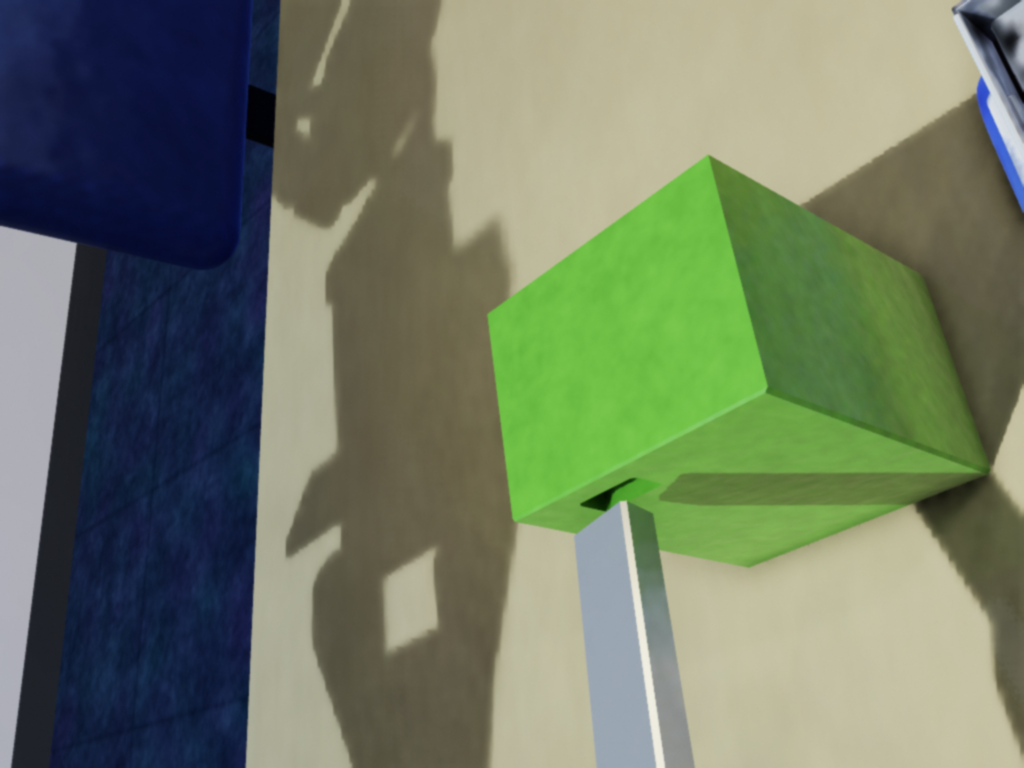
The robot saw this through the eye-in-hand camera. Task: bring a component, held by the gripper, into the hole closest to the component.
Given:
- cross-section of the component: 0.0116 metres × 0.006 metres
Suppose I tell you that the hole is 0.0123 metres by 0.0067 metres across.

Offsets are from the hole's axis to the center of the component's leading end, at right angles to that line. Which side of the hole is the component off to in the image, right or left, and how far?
Left, 2.0 mm

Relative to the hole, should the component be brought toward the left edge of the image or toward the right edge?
It should be brought toward the right edge.

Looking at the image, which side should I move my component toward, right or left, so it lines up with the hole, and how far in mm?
Right, 2.0 mm

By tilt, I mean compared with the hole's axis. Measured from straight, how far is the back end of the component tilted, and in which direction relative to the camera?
17°, toward the camera

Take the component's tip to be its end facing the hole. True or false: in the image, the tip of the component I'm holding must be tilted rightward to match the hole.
False

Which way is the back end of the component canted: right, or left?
It's canted left.

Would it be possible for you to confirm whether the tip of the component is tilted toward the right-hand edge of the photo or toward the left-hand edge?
It is tilted toward the right-hand edge.

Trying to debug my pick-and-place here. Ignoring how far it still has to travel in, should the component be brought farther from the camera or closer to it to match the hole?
Farther

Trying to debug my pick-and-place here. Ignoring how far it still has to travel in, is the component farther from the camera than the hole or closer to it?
Closer

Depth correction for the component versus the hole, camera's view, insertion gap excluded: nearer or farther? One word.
farther
